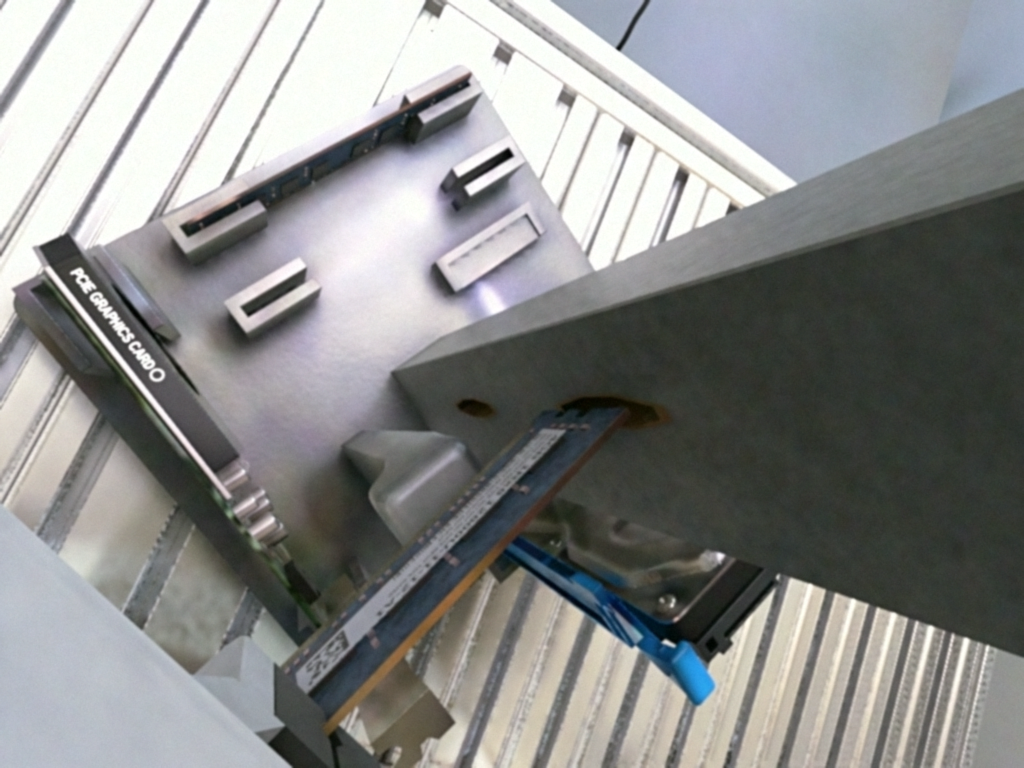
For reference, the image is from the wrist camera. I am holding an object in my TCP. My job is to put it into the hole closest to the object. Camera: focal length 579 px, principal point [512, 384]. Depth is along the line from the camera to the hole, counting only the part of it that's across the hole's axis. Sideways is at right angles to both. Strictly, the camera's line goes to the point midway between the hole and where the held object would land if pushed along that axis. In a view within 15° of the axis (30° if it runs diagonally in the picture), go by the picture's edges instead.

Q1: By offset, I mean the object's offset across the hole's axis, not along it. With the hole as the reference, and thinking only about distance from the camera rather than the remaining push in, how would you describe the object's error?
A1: Closer to the camera than the target
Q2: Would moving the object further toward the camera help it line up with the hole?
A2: No
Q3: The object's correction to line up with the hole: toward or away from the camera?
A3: Away
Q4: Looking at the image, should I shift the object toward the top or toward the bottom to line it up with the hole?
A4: Shift it toward the bottom of the image.
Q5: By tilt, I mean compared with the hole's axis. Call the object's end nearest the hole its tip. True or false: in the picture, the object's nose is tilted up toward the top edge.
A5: True
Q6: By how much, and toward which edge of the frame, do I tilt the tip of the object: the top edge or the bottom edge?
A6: 5° toward the bottom edge
